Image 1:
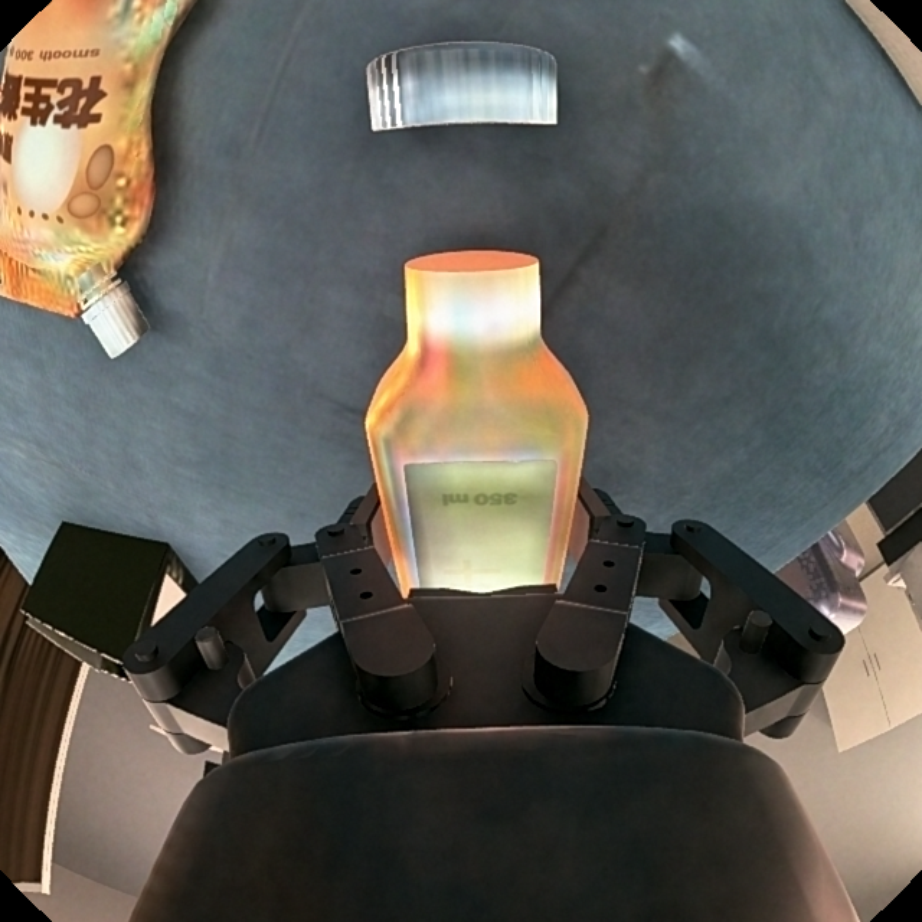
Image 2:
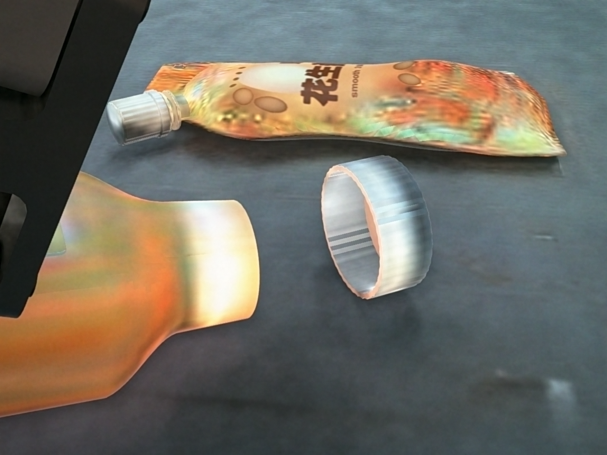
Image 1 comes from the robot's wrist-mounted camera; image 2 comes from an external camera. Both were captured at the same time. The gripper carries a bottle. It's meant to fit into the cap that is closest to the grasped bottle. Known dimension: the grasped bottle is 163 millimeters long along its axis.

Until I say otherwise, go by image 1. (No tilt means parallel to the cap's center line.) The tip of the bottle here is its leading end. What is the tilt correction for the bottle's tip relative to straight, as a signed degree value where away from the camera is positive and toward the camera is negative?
-9°

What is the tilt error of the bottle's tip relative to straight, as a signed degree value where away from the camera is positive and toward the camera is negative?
+9°

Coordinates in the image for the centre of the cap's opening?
[464, 122]

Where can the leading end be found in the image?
[471, 259]

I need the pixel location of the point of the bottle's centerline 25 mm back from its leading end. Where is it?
[474, 350]

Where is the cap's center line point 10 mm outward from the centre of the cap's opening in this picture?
[466, 163]

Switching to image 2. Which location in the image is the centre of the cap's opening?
[349, 232]

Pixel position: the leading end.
[237, 259]

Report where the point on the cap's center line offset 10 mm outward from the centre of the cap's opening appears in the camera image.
[318, 240]

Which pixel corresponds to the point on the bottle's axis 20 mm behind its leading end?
[166, 267]

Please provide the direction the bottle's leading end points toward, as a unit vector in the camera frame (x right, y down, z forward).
[0.91, -0.09, 0.41]

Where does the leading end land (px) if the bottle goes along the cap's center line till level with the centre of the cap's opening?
[350, 231]

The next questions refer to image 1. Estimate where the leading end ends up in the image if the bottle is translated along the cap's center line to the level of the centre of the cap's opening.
[466, 122]

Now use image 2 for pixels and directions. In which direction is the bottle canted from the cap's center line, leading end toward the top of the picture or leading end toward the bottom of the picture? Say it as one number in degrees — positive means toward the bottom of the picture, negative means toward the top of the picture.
7
